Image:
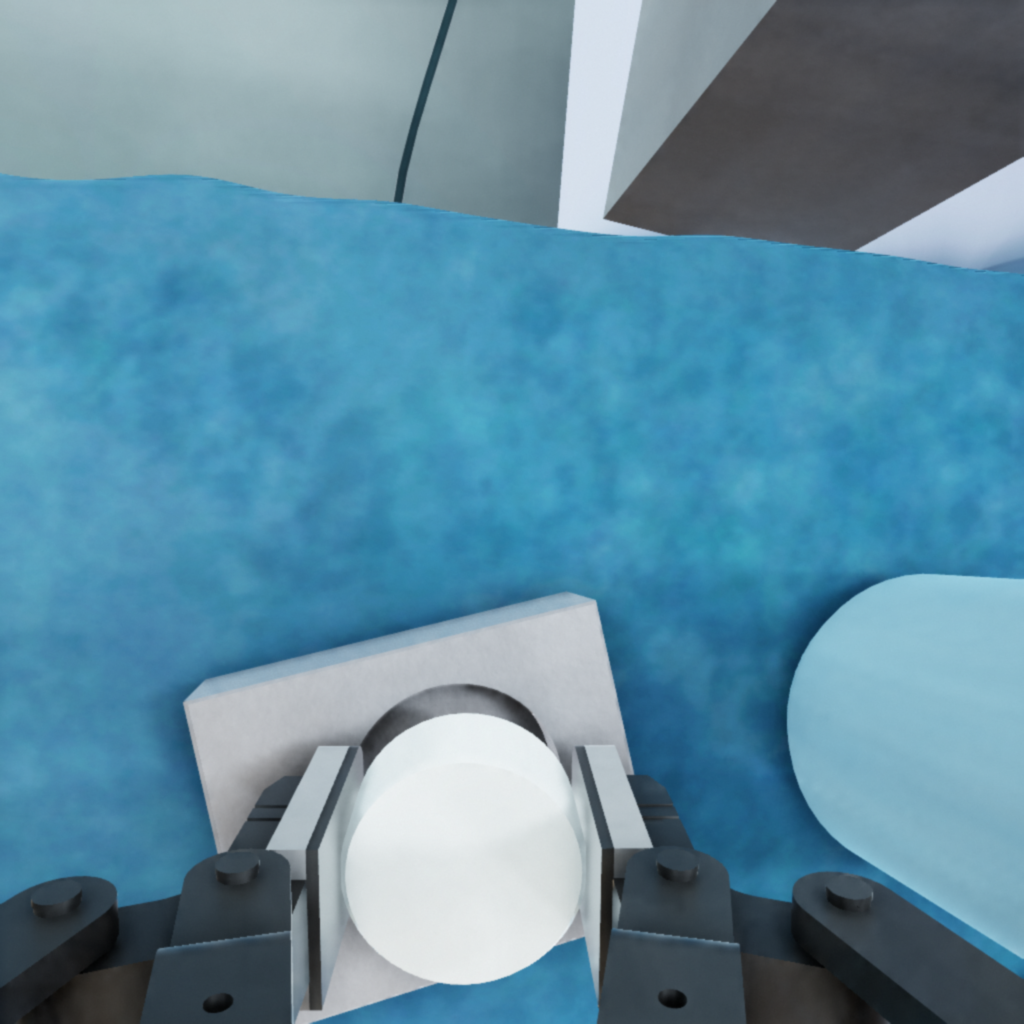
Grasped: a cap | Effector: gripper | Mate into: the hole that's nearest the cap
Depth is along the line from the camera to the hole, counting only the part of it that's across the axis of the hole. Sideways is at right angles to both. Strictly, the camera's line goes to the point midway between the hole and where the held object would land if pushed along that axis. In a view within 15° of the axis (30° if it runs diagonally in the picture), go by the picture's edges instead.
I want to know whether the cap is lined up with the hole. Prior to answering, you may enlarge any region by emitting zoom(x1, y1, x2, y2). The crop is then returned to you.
zoom(260, 634, 650, 1024)
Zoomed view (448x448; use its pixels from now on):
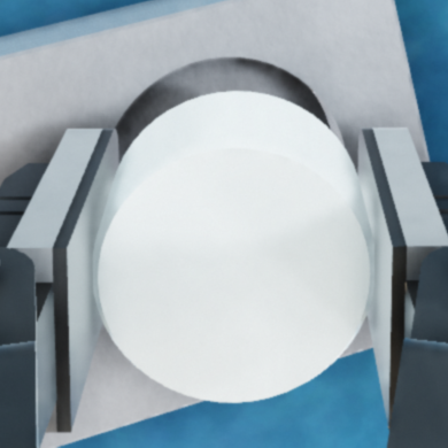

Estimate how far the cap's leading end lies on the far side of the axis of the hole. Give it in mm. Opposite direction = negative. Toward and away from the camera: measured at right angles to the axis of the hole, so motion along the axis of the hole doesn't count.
0

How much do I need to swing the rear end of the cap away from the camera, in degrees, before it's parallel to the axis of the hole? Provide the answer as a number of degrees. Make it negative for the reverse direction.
-6

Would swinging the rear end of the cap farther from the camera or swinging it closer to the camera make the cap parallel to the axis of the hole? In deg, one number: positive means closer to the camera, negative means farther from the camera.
6

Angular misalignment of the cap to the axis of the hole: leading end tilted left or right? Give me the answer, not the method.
Right

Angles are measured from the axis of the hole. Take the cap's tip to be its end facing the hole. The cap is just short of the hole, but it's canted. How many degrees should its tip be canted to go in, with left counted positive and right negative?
+10°
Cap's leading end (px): [236, 212]
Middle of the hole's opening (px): [226, 182]
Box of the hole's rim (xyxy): [100, 57, 348, 309]
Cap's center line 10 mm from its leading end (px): [235, 248]
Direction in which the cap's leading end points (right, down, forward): [-0.04, -0.13, 0.99]
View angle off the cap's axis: 27°
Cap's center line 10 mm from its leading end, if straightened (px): [245, 236]
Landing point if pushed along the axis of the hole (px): [226, 186]
